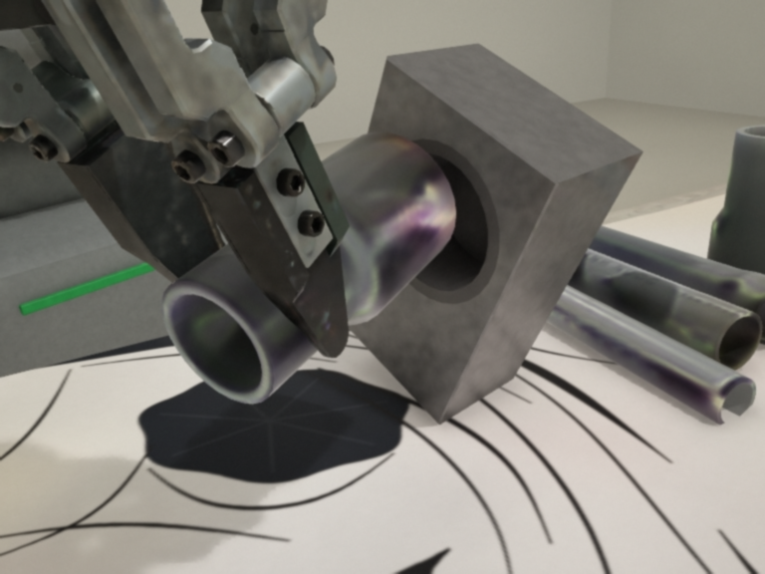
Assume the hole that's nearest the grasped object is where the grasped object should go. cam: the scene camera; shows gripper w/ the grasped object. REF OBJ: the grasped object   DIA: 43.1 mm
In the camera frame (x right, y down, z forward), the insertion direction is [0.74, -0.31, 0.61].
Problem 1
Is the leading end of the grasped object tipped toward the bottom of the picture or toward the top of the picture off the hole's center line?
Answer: up
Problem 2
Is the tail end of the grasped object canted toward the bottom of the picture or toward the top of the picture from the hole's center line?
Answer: down
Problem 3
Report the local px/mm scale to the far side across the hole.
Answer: 2.1
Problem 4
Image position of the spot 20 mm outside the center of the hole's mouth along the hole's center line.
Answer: (388, 240)
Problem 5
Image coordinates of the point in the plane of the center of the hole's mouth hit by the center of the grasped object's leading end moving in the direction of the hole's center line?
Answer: (431, 187)
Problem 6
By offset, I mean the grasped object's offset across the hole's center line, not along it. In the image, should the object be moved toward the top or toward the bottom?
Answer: Bottom
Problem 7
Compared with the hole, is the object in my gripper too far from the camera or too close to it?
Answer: It's too close to the camera.
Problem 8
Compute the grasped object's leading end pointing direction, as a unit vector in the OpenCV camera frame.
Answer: [0.53, -0.51, 0.67]
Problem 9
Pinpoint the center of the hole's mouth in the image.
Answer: (432, 224)
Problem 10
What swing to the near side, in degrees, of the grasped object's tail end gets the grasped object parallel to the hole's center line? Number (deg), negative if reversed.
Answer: -8.8
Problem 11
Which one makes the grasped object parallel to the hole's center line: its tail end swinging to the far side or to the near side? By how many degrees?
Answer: 8.8° to the far side
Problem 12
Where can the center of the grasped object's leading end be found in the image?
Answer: (393, 199)
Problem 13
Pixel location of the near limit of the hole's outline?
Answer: (483, 208)
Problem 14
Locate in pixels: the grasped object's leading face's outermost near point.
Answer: (446, 176)
